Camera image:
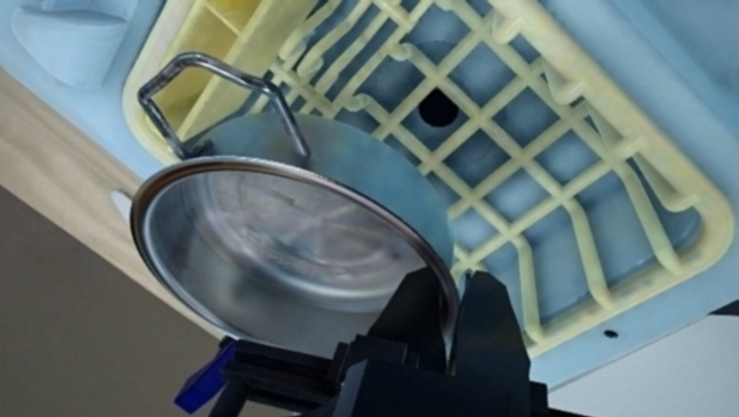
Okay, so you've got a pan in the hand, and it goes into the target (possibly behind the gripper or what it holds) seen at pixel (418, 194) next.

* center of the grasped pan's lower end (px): x=319, y=216
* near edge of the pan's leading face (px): x=353, y=123
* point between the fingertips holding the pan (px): x=447, y=290
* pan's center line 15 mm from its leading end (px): x=305, y=250
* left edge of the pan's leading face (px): x=198, y=170
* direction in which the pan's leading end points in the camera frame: [0.26, -0.72, 0.65]
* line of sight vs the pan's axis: 51°
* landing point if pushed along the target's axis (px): x=334, y=190
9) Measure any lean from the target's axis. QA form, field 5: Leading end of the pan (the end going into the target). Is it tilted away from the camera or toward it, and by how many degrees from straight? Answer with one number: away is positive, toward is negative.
-14°
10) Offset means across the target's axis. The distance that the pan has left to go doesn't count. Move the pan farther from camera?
No
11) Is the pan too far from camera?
Yes
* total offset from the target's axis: 30.7 mm
